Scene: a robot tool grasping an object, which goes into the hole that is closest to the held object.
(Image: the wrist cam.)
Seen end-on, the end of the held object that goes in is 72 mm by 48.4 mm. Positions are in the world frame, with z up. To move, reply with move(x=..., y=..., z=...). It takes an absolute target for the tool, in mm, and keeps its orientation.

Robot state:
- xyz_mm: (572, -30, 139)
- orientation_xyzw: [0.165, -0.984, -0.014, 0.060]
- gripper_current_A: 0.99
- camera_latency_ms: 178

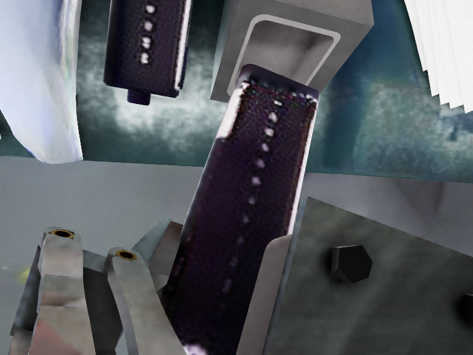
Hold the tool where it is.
move(x=572, y=-30, z=139)
